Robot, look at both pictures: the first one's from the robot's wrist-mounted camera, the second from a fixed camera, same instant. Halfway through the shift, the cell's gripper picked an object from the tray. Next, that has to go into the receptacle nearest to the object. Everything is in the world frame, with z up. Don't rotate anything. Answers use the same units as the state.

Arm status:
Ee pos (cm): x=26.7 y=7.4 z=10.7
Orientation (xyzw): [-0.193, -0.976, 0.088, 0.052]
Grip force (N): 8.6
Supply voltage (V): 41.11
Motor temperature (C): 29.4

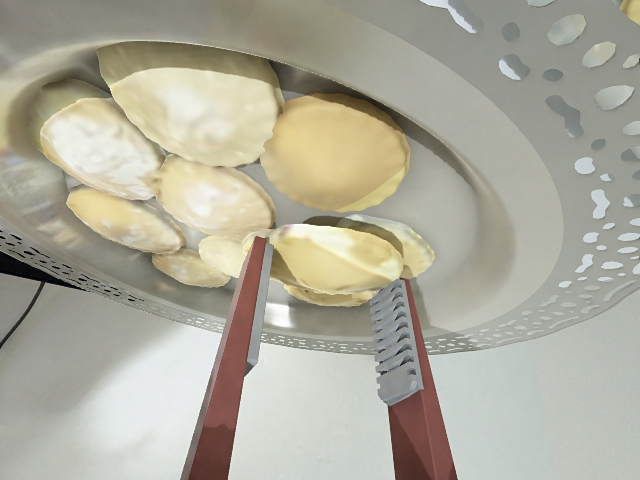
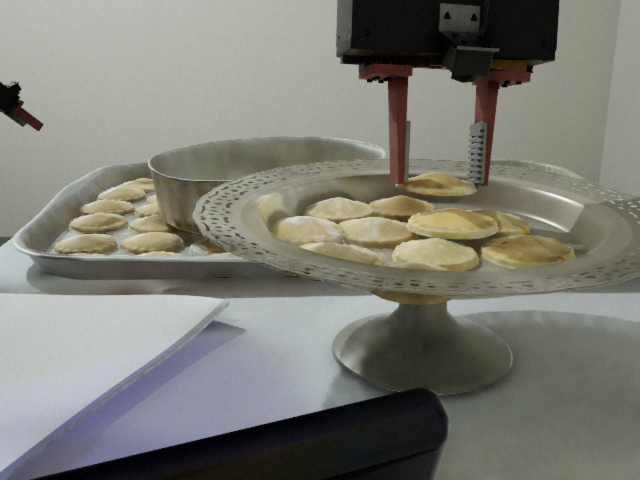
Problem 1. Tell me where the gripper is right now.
x=26.7 y=7.4 z=10.7
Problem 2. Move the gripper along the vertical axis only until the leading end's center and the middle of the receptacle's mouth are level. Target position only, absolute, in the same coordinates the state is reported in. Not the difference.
x=26.7 y=7.4 z=10.3
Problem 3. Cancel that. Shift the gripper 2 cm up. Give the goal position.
x=26.7 y=7.4 z=12.7
